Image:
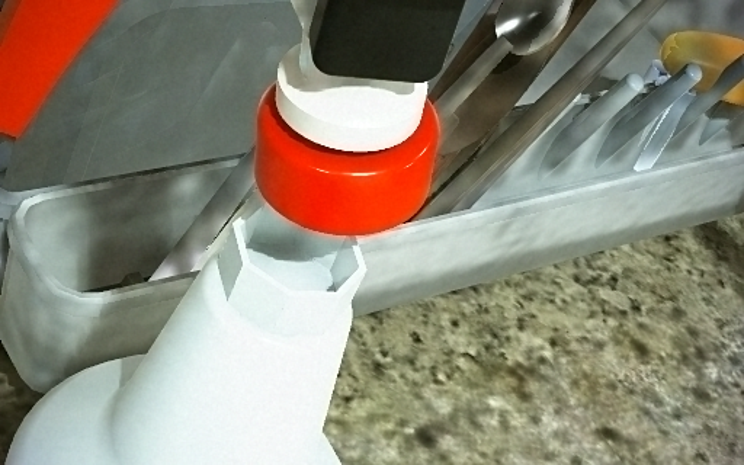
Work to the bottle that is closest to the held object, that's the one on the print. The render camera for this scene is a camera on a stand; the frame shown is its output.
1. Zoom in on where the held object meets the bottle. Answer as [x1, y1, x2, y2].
[150, 0, 530, 380]
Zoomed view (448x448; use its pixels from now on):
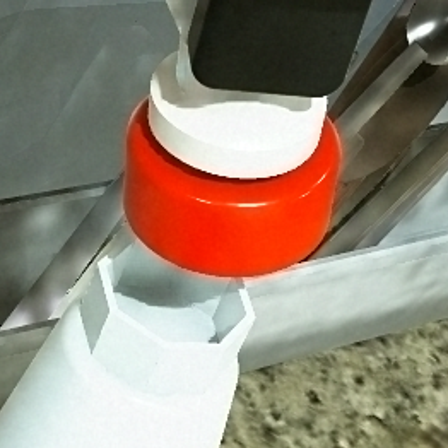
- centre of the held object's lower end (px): (226, 202)
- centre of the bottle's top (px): (176, 290)
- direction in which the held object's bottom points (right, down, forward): [-0.10, 0.69, 0.71]
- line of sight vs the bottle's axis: 48 degrees
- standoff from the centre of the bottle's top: 20.3 mm
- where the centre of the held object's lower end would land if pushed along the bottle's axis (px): (187, 289)
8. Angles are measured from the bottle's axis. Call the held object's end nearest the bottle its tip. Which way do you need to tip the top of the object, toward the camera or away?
away
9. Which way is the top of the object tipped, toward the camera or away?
toward
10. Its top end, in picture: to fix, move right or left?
right
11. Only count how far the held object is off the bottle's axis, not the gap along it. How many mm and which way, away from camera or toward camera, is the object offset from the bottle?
1.3 mm away from the camera.
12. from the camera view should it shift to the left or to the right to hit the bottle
to the left
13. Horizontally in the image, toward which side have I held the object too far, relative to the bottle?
The right.
